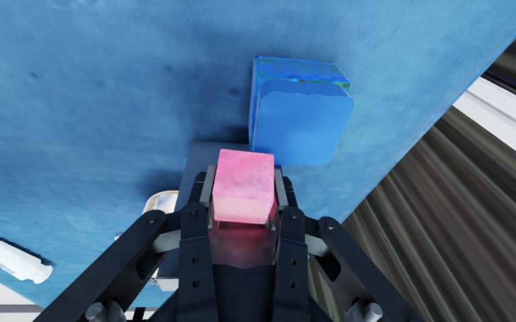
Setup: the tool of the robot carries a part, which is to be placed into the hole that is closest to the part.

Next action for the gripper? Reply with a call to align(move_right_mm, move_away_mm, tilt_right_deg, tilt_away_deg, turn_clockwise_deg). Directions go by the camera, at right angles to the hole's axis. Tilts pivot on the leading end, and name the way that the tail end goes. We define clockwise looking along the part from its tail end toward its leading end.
align(2.2, -0.2, -1, 10, -4)
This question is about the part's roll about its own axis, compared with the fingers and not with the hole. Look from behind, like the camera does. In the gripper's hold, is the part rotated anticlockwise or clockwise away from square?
It's rotated clockwise by 3 degrees.
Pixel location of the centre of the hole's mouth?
[244, 206]
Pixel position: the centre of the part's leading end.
[242, 199]
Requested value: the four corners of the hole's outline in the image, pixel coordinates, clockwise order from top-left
[221, 187], [265, 188], [269, 229], [217, 228]
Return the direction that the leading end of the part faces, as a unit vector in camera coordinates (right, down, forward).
[-0.12, 0.59, 0.80]
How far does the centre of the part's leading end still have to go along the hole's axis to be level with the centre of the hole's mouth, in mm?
9 mm
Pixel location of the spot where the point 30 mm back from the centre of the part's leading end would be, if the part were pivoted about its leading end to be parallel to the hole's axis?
[245, 171]
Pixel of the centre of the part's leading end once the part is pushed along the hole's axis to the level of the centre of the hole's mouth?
[241, 206]
